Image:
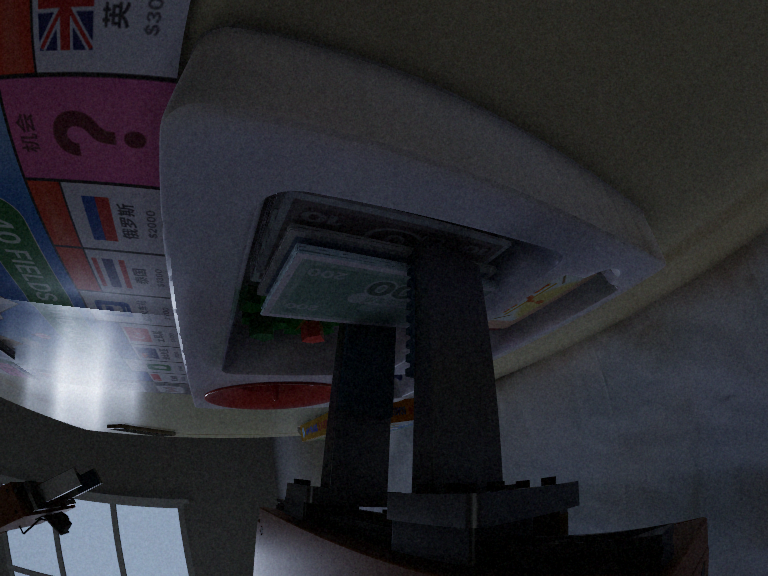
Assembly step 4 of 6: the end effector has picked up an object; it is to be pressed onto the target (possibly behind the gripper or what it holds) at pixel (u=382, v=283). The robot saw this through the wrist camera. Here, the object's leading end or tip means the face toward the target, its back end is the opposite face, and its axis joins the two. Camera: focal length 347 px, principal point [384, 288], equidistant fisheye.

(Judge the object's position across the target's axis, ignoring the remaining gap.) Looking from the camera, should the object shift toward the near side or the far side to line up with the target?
Near side
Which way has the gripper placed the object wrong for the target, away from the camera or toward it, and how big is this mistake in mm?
Away from the camera, 3 mm.
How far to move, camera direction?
3 mm toward the camera.
